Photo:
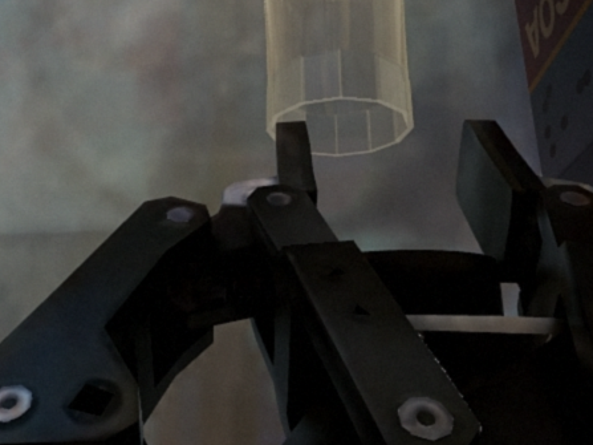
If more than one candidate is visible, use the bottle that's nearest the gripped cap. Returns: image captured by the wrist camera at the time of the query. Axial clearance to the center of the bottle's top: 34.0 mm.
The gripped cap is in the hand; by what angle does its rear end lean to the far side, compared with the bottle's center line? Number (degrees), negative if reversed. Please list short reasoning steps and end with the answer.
If it were straight, the gripped cap would be seen about 77° from end-on
It's seen about 83° from end-on
Its rear end leans 83 - 77 = 6° to the far side, so its leading end points to the near side
Final answer: 6
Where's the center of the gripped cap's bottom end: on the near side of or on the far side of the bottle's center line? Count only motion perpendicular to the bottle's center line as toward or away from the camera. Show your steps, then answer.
Leading end at (397, 263), bottle at (338, 129)
Gap along the axis ≈ 34.0 mm
Pushed straight on, it lands at (388, 121)
Its miss has a component of 5.2 px to the near side
Scale that way ≈ 1.69 px/mm
Offset = 5.2 / 1.69 = 3.1 mm
Final answer: Near side
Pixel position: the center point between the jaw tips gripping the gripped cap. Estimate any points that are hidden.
(379, 157)
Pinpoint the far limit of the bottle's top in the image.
(342, 155)
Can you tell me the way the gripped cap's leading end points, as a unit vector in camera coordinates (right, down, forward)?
[0.01, -0.96, 0.30]
